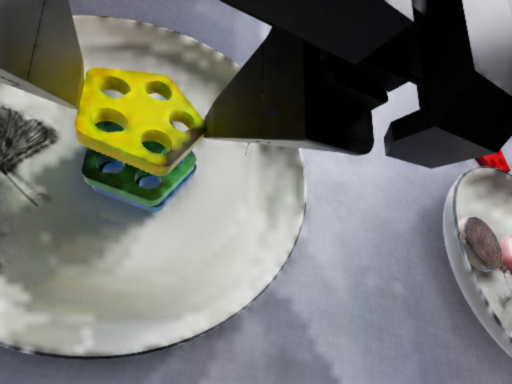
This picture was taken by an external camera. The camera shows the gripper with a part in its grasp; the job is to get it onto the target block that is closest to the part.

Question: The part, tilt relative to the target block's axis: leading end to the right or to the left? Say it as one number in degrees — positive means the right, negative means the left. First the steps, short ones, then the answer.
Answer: Leading end at (142, 123)
10 mm back along its center line: (146, 108)
If it were straight, that would be at (143, 108)
The difference has a component of 3.4 px to the right
At about 2.56 px/mm, that's 3.4 / 2.56 = 1.3 mm
Its top leans asin(1.3 / 10) = 7° that way, so its leading end points to the left
So: -7

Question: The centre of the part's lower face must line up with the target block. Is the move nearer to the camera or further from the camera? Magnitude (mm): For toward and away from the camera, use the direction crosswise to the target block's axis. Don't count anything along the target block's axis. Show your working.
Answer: Leading end at (142, 123), target block at (141, 151)
Gap along the axis ≈ 18.3 mm
Pushed straight on, it lands at (142, 145)
Its miss has a component of 5.4 px further from the camera
Scale that way ≈ 1.66 px/mm
Offset = 5.4 / 1.66 = 3.3 mm
So: Nearer, 3.3 mm

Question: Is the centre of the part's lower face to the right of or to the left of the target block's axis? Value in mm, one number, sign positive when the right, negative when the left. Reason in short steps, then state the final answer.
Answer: Leading end at (142, 123), target block at (141, 151)
Gap along the axis ≈ 18.3 mm
Pushed straight on, it lands at (142, 145)
Its miss has a component of 1.3 px to the right
Scale that way ≈ 2.13 px/mm
Offset = 1.3 / 2.13 = 0.6 mm
So: 0.6

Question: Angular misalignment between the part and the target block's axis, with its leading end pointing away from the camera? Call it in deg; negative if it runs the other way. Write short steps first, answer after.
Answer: If it were straight, the part would be seen about 38° from end-on
It's seen about 41° from end-on
Its top leans 41 - 38 = 3° further from the camera, so its leading end points nearer to the camera
So: -3

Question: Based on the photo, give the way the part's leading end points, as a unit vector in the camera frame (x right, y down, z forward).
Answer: [-0.47, 0.45, 0.75]

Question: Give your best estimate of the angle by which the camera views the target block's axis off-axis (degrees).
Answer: 32 degrees

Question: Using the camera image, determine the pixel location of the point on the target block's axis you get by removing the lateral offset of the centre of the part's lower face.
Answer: (141, 129)
